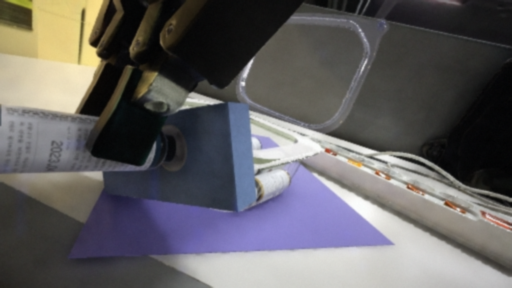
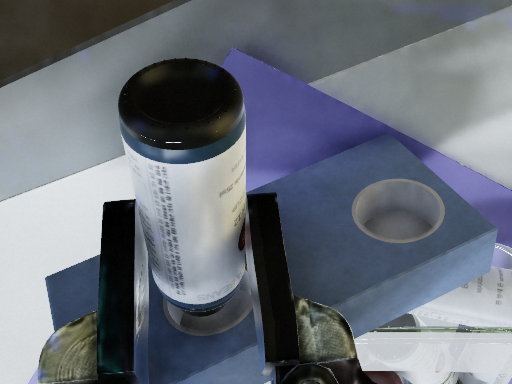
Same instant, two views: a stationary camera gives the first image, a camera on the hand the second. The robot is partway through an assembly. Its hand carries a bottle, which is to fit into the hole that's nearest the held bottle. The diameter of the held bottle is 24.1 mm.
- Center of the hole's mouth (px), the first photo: (170, 148)
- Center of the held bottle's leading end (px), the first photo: (168, 148)
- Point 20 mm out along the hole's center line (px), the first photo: (137, 153)
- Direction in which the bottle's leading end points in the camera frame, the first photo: [0.60, 0.07, 0.80]
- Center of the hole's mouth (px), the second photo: (210, 293)
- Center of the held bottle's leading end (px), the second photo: (201, 290)
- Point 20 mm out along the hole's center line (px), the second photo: (193, 247)
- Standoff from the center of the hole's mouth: 3.0 mm
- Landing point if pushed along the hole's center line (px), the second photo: (204, 297)
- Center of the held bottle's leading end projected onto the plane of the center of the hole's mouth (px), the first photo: (172, 147)

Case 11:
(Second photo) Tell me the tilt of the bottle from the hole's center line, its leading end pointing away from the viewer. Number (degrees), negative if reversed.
+9.7

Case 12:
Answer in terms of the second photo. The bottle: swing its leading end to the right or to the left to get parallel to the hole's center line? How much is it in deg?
7.7 deg right

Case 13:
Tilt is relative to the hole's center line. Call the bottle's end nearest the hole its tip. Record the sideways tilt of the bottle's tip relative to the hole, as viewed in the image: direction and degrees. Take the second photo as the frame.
Left, 7.7°

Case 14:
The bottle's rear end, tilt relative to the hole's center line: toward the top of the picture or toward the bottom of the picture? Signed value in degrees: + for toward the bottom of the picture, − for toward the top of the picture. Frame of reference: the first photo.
-10.5
